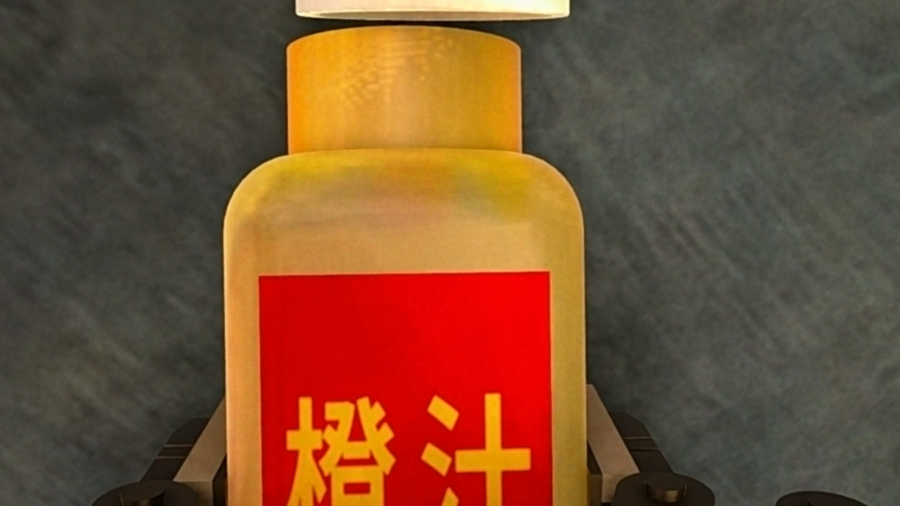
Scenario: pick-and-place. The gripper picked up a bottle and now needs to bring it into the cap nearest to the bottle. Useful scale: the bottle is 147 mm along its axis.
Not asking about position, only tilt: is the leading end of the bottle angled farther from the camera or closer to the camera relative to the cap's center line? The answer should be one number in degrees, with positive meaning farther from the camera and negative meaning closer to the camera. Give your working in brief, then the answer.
If it were straight, the bottle would be seen about 90° from end-on
It's seen about 78° from end-on
Its rear end leans 90 - 78 = 12° closer to the camera, so its leading end points farther from the camera
Answer: +12

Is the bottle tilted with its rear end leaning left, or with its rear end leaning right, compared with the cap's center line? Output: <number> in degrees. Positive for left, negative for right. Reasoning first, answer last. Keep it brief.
Leading end at (404, 53)
50 mm back along its center line: (409, 382)
If it were straight, that would be at (409, 366)
The difference has a component of 1.3 px right
At about 6.36 px/mm, that's 1.3 / 6.36 = 0.2 mm
Its rear end leans asin(0.2 / 50) = 0° that way
Answer: 0

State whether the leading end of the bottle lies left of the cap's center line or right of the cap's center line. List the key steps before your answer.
Leading end at (404, 53), cap at (433, 15)
Gap along the axis ≈ 5.3 mm
Pushed straight in, it lands at (404, 16)
Its miss has a component of 29.3 px left
Scale that way ≈ 6.76 px/mm
Offset = 29.3 / 6.76 = 4.3 mm
Answer: left

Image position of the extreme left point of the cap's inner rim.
(310, 15)

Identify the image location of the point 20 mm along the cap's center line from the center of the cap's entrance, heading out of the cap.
(434, 152)

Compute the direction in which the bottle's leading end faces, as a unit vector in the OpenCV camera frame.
[-0.01, -1.00, -0.01]
